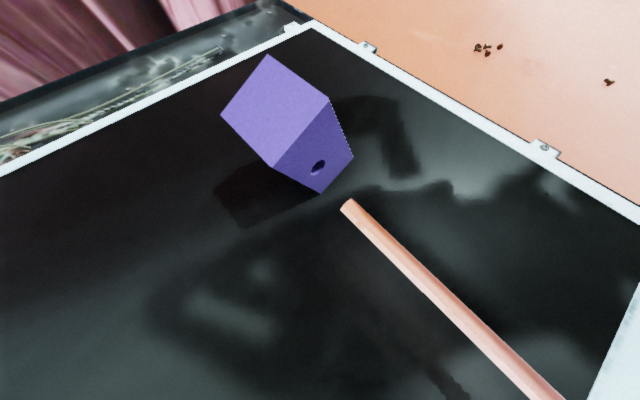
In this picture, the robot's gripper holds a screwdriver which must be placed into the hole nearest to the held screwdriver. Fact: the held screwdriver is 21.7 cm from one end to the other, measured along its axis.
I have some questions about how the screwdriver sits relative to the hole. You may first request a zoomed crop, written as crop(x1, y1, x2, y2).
crop(260, 130, 390, 260)
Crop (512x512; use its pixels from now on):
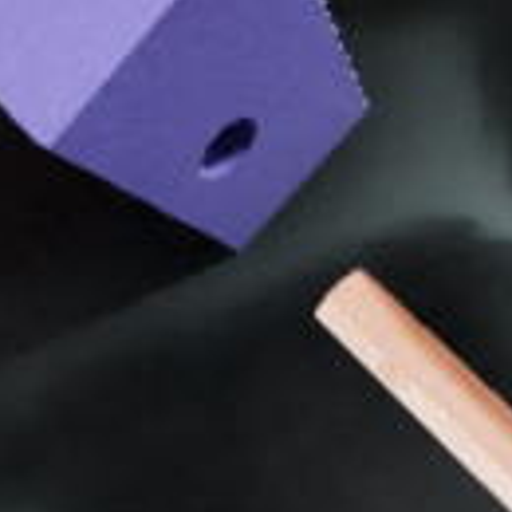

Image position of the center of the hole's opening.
[228, 149]

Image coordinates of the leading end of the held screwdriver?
[338, 292]

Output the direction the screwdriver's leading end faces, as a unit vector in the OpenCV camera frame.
[-0.66, -0.68, 0.34]

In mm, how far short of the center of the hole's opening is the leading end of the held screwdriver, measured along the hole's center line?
19.3 mm

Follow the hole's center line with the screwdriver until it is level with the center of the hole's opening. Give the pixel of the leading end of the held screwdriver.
[200, 162]

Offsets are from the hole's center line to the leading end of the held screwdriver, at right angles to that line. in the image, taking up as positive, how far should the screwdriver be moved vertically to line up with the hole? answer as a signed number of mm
+2.9 mm

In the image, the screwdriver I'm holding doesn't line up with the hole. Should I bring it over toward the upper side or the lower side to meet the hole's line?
upper

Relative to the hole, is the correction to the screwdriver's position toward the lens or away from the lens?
Away from the lens

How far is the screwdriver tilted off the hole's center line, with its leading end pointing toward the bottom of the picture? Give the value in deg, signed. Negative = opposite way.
-1.0

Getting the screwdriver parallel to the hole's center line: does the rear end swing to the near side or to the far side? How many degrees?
Far side, 1.1°
